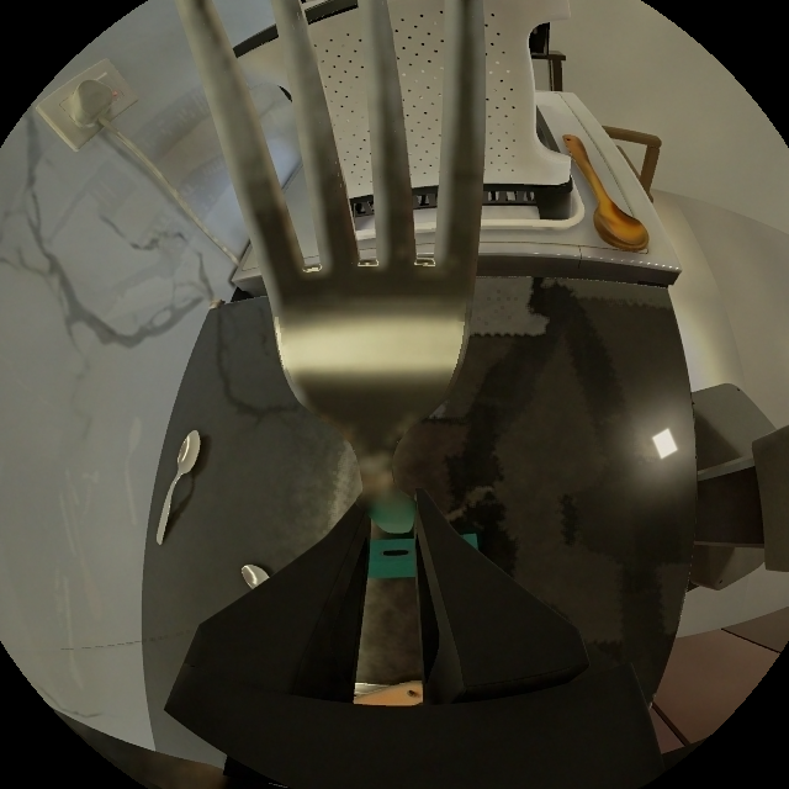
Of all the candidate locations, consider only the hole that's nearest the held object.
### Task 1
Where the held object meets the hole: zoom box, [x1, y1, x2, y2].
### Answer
[370, 440, 510, 580]
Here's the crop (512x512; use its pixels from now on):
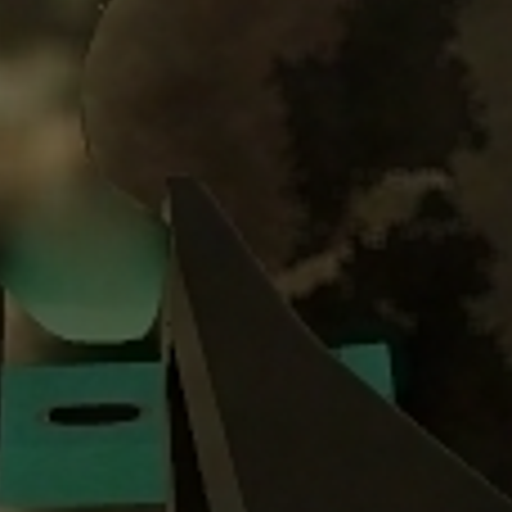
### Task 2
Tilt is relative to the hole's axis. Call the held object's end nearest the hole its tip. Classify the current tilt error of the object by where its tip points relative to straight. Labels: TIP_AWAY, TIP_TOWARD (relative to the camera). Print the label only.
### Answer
TIP_AWAY
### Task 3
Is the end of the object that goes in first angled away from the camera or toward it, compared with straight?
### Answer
away
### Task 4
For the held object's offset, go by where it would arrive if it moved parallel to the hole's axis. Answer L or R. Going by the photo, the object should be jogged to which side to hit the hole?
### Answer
L
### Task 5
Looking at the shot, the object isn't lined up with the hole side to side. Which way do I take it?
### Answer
Left
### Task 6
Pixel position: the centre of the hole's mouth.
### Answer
x=92, y=414
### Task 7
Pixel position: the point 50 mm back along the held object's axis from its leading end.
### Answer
x=83, y=280
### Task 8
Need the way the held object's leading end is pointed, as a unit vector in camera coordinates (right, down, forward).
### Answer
[0.05, 0.52, 0.85]
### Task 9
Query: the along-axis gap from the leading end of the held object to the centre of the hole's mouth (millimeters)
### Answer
32.2 mm
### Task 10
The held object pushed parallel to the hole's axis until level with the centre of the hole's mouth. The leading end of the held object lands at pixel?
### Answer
x=123, y=413
